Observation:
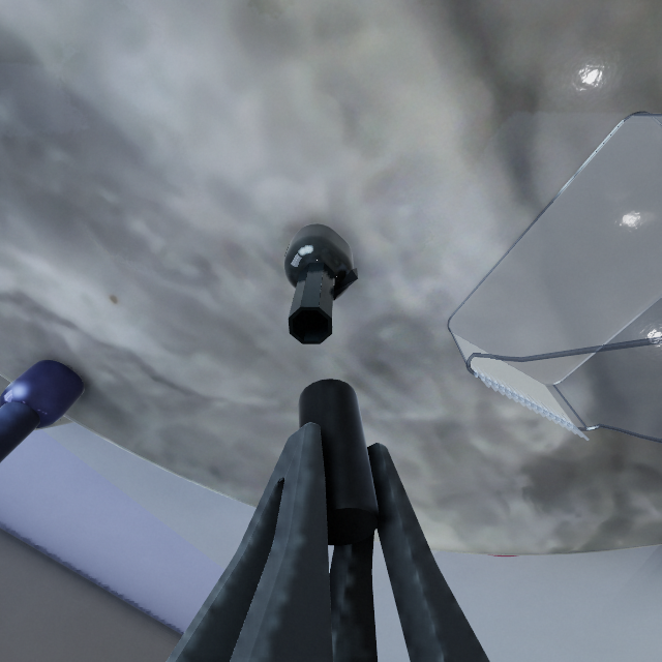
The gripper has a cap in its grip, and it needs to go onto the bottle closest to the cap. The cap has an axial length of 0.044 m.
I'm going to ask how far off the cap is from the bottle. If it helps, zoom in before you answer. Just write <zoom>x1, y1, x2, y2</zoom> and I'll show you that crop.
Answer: <zoom>130, 280, 480, 630</zoom>
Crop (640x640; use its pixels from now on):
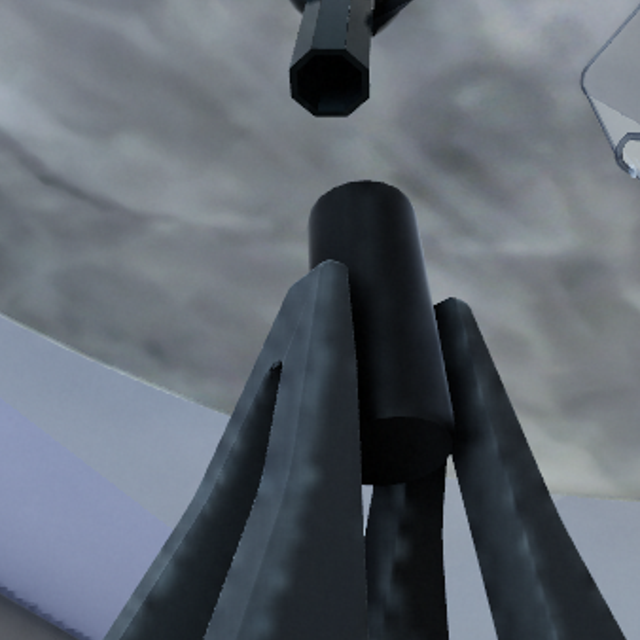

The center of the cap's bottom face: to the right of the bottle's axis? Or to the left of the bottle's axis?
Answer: Right

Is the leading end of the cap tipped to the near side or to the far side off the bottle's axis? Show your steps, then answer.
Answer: Leading end at (361, 221)
30 mm back along its center line: (379, 361)
If it were straight, that would be at (354, 356)
The difference has a component of 3.8 px to the far side
At about 4.31 px/mm, that's 3.8 / 4.31 = 0.9 mm
Its back end leans asin(0.9 / 30) = 2° that way, so its leading end points to the near side
So: Near side

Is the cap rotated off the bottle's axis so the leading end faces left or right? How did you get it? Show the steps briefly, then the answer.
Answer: Leading end at (361, 221)
30 mm back along its center line: (379, 361)
If it were straight, that would be at (354, 356)
The difference has a component of 24.8 px right
At about 6.6 px/mm, that's 24.8 / 6.6 = 3.8 mm
Its back end leans asin(3.8 / 30) = 7° that way, so its leading end points left
So: Left

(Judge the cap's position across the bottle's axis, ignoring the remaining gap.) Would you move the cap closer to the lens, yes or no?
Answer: Yes

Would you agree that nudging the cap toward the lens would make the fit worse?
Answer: No

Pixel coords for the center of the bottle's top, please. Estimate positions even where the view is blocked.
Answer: (329, 84)

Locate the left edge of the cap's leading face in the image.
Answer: (306, 221)

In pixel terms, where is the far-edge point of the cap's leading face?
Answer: (356, 259)

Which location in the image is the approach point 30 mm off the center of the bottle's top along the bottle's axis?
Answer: (314, 185)

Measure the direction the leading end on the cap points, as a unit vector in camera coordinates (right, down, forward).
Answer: [-0.10, -0.55, 0.83]

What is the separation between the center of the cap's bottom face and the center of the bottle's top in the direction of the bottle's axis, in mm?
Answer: 12.2 mm

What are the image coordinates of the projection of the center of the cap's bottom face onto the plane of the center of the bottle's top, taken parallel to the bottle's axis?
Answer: (363, 180)

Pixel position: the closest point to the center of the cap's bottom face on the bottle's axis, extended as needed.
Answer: (324, 120)
